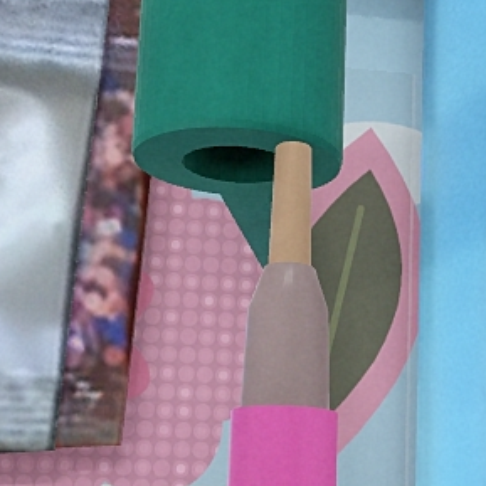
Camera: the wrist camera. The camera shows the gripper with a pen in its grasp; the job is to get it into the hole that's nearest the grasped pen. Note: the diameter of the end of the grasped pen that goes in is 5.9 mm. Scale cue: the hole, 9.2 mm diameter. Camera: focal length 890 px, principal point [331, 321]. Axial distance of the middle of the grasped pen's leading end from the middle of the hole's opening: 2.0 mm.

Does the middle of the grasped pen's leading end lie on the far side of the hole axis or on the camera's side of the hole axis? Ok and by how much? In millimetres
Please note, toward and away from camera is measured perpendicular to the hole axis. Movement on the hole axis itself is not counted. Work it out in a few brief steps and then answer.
Leading end at [293, 148], hole at [238, 165]
Gap along the axis ≈ 2.0 mm
Pushed straight in, it lands at [294, 122]
Its miss has a component of 45.6 px towards the camera
Scale that way ≈ 4.52 px/mm
Offset = 45.6 / 4.52 = 10.1 mm
So: camera's side, 10.1 mm
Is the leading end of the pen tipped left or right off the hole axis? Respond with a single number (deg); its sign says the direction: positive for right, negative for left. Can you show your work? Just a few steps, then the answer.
Leading end at [293, 148]
20 mm back along its center line: [284, 427]
If it were straight, that would be at [283, 428]
The difference has a component of 0.3 px left
At about 14.79 px/mm, that's 0.3 / 14.79 = 0.0 mm
Its back end leans asin(0.0 / 20) = 0° that way
So: 0
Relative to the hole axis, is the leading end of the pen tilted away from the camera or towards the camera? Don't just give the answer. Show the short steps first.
If it were straight, the pen would be seen about 70° from end-on
It's seen about 66° from end-on
Its back end leans 70 - 66 = 4° towards the camera, so its leading end points away from the camera
So: away
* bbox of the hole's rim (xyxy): [181, 145, 293, 182]
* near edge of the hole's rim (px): [237, 145]
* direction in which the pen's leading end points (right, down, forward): [0.02, -0.98, 0.22]
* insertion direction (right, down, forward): [0.03, -0.99, 0.16]
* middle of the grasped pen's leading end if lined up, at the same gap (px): [236, 188]
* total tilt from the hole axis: 4°
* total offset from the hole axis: 10.9 mm
